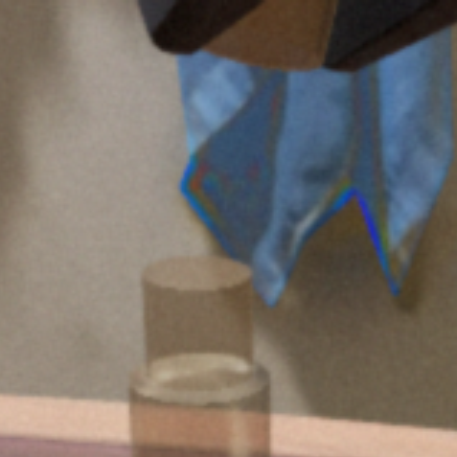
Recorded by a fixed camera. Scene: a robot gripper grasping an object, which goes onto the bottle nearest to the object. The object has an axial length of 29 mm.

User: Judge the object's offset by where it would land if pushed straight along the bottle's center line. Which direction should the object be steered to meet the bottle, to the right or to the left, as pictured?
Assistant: It should be steered to the left.

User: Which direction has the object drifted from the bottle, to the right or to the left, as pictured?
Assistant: It has drifted to the right.

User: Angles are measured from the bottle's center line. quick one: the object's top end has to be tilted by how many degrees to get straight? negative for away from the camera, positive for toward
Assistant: -2.2°

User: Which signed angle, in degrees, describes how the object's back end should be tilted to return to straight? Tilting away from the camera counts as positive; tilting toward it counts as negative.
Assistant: +2.2°

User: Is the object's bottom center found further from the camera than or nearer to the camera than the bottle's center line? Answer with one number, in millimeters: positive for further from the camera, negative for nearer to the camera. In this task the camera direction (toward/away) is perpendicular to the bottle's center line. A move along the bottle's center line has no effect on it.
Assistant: -8.3

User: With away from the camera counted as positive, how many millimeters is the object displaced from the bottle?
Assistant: -8.3 mm

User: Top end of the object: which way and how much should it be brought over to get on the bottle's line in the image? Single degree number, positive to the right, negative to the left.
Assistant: -13.3°

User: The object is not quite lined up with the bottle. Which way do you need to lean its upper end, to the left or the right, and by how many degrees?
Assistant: To the left, 13.3°

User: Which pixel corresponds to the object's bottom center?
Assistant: (245, 44)

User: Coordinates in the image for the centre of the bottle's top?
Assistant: (197, 272)

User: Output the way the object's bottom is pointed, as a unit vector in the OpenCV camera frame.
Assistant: [-0.26, 0.86, 0.44]

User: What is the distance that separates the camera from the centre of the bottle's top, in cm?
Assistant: 19.8 cm

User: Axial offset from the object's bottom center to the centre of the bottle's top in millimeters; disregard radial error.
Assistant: 23.6 mm

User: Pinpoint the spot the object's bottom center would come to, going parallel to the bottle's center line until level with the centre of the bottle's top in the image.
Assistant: (250, 300)
